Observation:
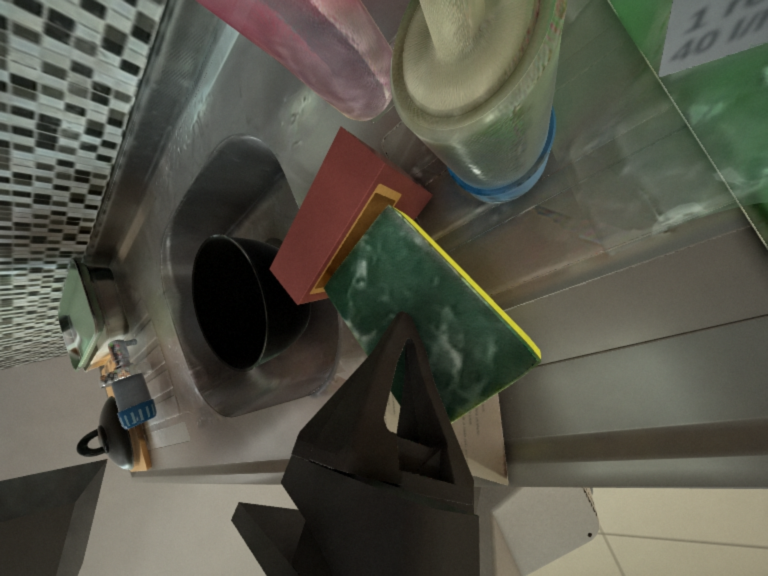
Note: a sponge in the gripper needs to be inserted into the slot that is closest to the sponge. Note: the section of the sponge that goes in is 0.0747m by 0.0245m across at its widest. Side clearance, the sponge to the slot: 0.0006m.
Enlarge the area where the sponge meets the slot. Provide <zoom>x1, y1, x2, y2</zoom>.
<zoom>220, 80, 570, 430</zoom>
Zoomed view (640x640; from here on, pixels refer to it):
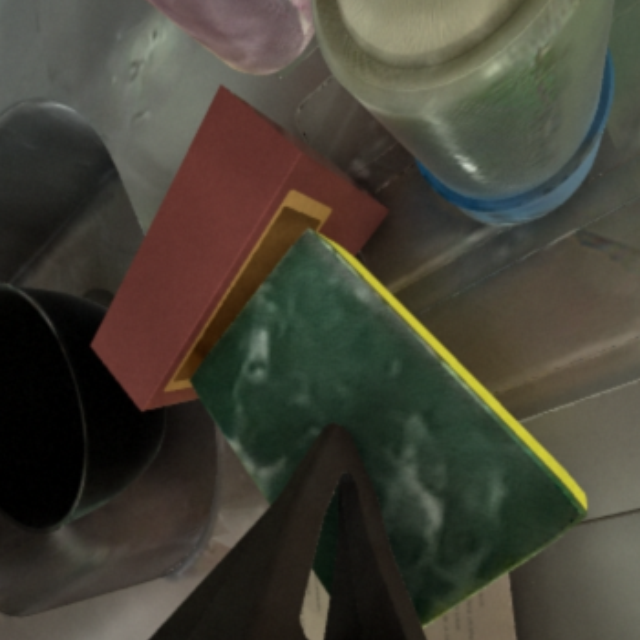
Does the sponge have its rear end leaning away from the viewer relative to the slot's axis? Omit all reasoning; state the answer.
no
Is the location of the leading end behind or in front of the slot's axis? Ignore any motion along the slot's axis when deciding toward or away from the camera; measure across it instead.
behind
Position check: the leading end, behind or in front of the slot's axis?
behind
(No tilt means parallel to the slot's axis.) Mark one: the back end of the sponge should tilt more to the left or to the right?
right
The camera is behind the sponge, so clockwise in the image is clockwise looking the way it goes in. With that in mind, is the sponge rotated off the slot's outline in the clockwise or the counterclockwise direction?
It's rotated off in the clockwise direction.
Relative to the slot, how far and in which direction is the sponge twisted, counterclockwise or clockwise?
It's twisted 4° clockwise.
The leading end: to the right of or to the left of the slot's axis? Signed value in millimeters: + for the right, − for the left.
2
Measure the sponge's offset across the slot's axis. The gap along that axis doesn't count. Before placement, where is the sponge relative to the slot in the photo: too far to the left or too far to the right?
It's too far to the right.
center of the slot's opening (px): (245, 304)
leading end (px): (260, 312)
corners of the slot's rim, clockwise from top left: (284, 205), (322, 221), (217, 374), (172, 382)
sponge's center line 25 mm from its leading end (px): (298, 359)
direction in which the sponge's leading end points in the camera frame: [-0.58, -0.73, 0.37]
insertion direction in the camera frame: [-0.66, -0.70, 0.28]
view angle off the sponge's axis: 59°
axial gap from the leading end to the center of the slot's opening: 3 mm
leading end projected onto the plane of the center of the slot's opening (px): (256, 308)
